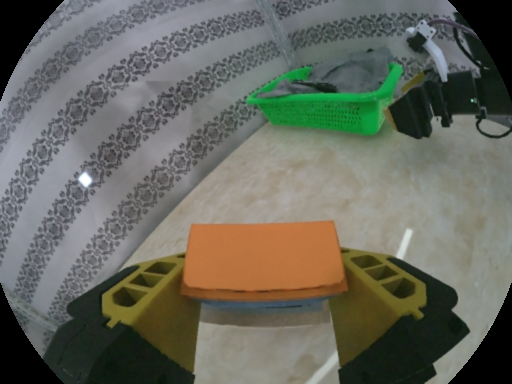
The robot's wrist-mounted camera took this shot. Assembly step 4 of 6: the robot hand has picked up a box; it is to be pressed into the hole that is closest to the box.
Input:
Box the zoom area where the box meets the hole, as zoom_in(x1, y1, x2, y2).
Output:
zoom_in(140, 164, 360, 384)
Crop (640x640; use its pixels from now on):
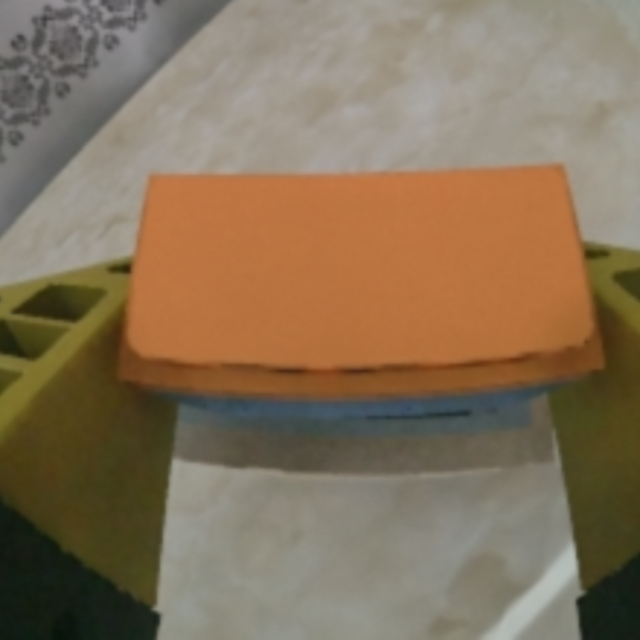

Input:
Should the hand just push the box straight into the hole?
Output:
Not yet. Roll the box 2° clockwise, as seen from its back end. Shift the box 0.3 cm left and 0.2 cm up in the image. Then push it straight in.
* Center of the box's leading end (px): (359, 344)
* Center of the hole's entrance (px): (345, 341)
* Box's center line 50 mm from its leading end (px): (359, 270)
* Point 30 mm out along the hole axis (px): (341, 309)
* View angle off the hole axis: 11°
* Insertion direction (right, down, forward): [0.04, 0.62, 0.78]
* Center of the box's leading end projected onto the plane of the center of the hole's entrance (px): (359, 351)
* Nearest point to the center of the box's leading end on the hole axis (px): (344, 334)
